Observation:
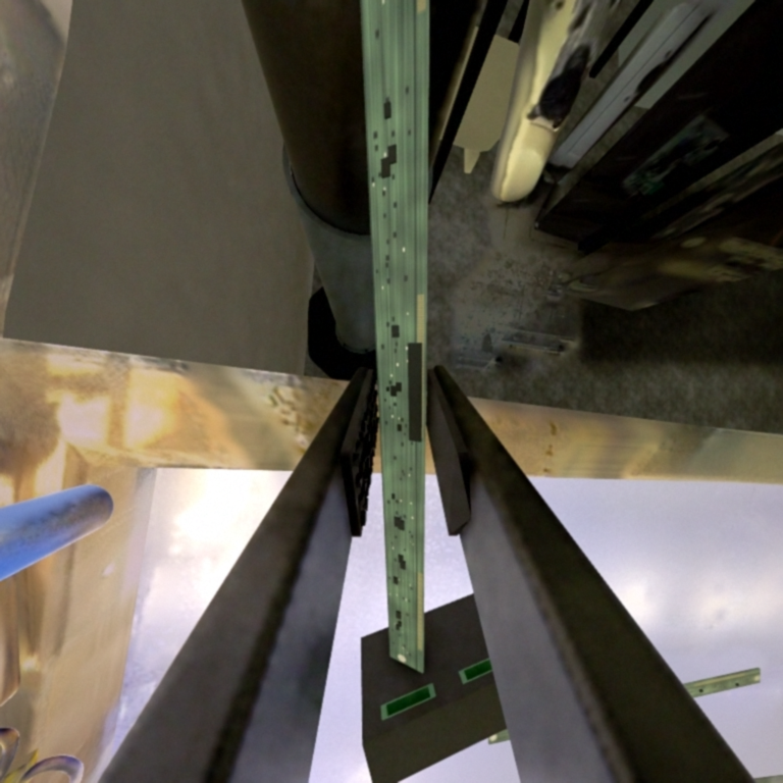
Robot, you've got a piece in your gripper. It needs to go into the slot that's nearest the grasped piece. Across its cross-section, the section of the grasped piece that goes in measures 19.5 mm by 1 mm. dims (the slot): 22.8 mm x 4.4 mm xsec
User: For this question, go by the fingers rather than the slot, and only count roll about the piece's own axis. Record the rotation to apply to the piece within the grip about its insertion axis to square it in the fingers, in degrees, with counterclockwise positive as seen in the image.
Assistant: +20°

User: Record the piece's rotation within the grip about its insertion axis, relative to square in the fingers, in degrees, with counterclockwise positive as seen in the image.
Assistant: -20°

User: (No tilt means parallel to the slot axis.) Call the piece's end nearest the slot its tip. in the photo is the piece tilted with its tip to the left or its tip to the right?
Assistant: left

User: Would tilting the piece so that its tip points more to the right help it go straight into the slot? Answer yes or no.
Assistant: yes

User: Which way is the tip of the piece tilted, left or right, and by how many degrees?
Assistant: Left, 8 degrees

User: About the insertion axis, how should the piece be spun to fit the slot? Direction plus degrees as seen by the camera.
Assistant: CCW 32°

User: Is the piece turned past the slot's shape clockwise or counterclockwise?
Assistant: clockwise

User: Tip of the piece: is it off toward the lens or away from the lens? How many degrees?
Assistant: Away from the lens, 15°

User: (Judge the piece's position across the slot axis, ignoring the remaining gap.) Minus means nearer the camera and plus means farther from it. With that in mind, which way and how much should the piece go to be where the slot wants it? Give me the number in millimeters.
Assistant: -12 mm

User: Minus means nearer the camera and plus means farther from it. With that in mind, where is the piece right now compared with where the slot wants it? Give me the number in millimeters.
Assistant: +12 mm

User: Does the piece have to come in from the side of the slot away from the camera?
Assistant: Yes
